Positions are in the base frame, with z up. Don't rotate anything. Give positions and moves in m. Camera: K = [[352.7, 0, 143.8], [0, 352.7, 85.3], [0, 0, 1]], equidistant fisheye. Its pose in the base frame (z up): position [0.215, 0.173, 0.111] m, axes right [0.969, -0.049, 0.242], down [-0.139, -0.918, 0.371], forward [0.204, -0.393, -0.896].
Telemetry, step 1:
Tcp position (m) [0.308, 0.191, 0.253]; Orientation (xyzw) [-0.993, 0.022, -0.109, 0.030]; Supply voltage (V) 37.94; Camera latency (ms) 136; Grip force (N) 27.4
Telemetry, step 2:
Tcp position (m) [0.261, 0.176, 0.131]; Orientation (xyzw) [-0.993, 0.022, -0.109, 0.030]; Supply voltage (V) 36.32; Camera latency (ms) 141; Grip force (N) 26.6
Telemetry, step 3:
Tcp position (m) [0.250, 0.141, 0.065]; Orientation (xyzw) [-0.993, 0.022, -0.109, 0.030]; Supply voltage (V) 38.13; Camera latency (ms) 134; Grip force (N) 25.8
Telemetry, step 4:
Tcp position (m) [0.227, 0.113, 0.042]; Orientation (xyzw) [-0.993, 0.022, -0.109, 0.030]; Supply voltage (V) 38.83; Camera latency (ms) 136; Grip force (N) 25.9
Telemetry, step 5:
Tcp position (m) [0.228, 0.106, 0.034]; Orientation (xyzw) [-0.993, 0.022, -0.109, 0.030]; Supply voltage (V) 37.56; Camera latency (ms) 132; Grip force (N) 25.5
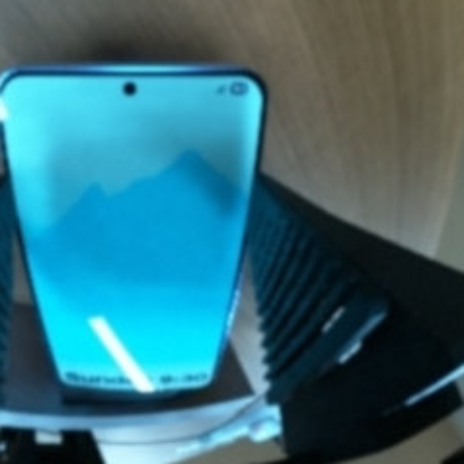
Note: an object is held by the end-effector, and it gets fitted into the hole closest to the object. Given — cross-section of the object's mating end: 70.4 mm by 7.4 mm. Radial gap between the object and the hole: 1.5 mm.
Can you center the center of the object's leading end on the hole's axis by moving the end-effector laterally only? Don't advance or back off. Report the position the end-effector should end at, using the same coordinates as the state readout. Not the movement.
[0.232, 0.104, 0.035]
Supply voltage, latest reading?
37.56 V
